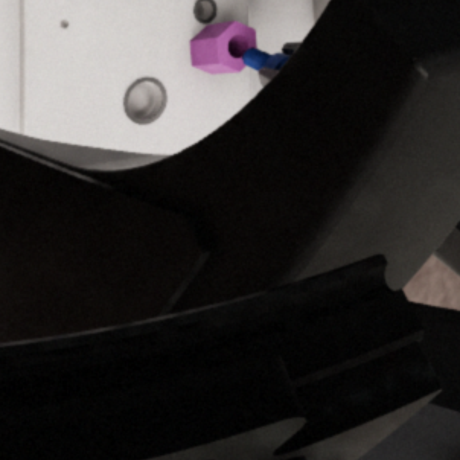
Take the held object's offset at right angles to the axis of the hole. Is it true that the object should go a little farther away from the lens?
No

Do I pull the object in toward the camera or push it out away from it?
Pull it in toward the camera, 4.4 mm.

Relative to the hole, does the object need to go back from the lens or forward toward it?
Forward toward the lens, 4.4 mm.

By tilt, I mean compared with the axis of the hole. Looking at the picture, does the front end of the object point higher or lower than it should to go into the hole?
higher

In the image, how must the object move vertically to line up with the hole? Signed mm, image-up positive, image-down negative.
+5.0 mm
